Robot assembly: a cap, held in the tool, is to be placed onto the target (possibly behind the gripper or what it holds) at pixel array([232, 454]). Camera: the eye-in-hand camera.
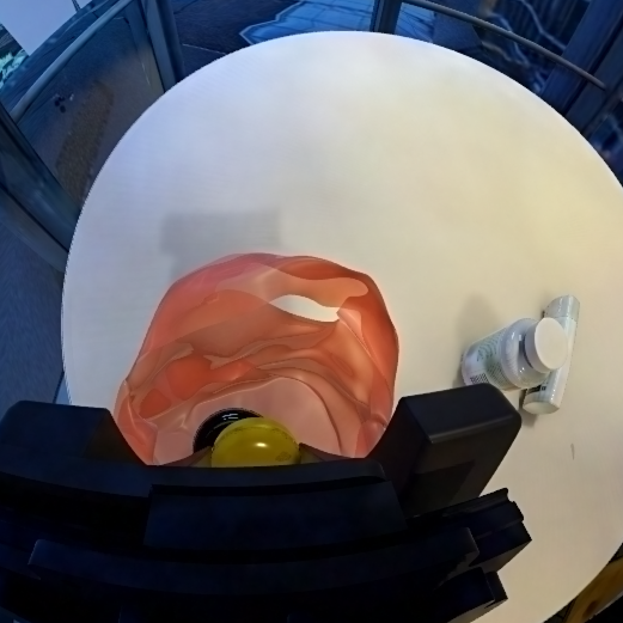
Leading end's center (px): (255, 456)
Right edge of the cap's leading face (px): (299, 455)
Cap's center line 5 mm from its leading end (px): (256, 461)
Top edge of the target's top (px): (232, 423)
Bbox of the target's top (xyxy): [201, 423, 264, 484]
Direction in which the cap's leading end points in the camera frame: [0.00, 0.07, 1.00]
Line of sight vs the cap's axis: 26°
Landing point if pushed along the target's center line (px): (256, 454)

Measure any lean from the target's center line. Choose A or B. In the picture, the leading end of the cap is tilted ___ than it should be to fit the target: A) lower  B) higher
B
